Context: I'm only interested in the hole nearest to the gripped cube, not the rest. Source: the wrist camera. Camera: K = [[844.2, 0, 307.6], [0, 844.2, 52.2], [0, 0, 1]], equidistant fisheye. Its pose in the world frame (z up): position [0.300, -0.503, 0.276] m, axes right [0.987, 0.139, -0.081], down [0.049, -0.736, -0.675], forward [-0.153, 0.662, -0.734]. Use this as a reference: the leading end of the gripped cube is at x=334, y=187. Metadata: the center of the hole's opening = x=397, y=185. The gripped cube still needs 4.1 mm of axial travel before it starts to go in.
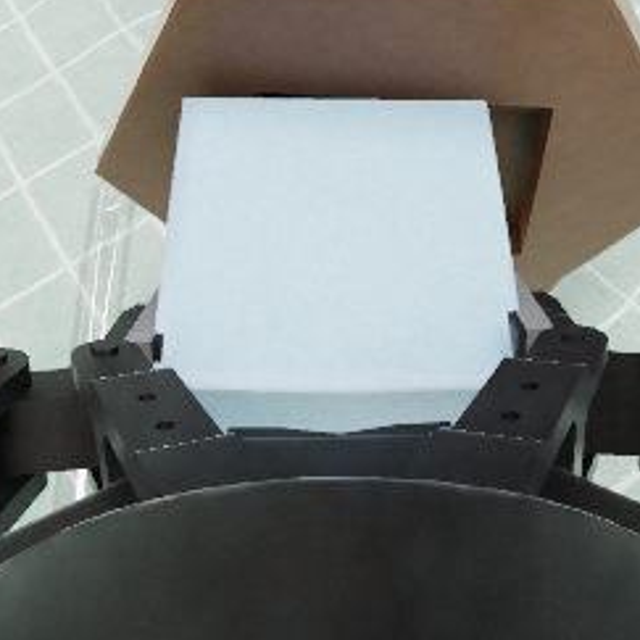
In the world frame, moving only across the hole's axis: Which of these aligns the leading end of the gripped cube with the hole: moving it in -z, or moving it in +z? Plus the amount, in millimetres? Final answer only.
-z, 4.4 mm
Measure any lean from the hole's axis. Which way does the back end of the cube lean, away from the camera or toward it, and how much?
Toward the camera, 2.7 degrees.
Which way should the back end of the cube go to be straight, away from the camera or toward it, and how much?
Away from the camera, 2.7 degrees.
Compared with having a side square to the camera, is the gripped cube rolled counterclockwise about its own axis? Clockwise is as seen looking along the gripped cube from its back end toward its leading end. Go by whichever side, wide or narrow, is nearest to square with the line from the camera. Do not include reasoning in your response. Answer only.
yes
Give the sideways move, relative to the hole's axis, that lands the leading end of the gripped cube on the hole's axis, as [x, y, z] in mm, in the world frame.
[15.6, 0.8, -4.4]
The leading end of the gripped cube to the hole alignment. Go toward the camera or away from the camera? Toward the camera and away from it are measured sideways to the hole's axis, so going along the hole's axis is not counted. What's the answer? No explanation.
away
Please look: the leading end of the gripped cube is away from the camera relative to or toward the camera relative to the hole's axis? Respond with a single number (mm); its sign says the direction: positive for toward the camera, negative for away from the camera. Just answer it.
3.5
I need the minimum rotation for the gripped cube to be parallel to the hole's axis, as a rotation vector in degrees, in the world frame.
[2, 0, -5]
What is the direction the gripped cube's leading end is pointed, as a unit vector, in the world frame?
[-0.13, 0.99, -0.04]
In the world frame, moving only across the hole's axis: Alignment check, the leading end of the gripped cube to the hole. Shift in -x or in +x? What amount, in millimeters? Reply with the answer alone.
+x, 15.6 mm
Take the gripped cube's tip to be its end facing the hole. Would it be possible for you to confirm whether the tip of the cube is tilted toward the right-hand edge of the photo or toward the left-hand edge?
It is tilted toward the left-hand edge.
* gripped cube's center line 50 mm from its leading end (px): x=335, y=372
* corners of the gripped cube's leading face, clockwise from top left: x=167, y=95, x=489, y=83, x=464, y=256, x=216, y=263
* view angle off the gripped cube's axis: 54.2°
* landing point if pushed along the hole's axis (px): x=335, y=174
